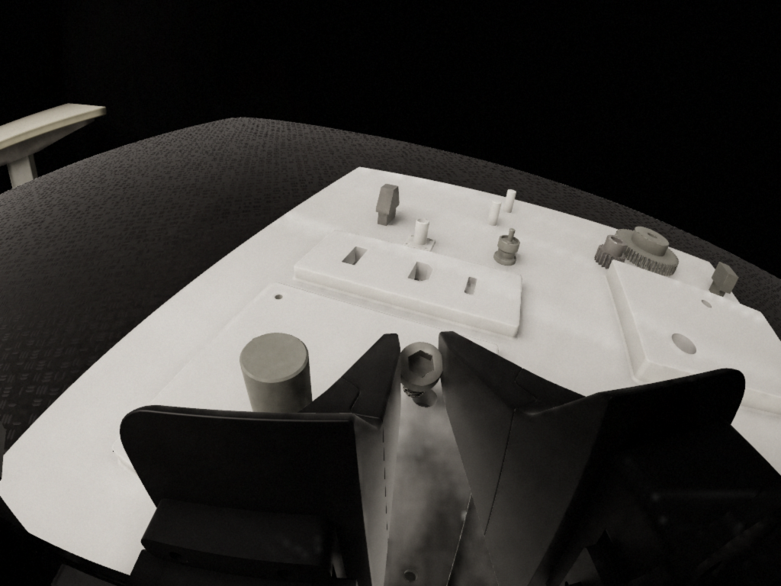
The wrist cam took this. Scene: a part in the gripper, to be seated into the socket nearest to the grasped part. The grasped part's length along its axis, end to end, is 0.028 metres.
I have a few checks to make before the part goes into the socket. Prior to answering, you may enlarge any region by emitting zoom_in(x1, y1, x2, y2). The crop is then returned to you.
zoom_in(330, 270, 490, 430)
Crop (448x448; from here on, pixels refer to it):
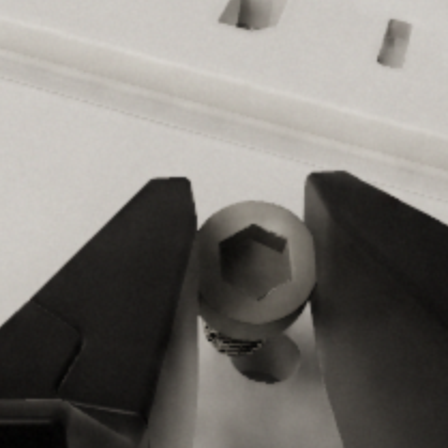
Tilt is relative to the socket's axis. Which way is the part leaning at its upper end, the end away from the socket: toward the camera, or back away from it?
Toward the camera
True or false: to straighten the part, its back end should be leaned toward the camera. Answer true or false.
false
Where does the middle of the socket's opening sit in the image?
(265, 354)
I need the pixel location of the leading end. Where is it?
(235, 324)
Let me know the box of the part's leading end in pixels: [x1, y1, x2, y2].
[202, 292, 269, 356]
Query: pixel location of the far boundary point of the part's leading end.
(243, 292)
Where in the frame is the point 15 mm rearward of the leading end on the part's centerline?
(245, 294)
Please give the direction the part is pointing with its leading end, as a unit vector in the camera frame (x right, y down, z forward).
[-0.01, 0.45, 0.89]
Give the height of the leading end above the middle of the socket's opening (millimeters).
4.9 mm
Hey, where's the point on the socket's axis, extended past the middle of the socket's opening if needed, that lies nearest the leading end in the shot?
(271, 329)
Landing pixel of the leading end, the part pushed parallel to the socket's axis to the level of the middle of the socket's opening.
(230, 349)
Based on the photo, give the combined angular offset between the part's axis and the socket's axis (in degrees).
28°
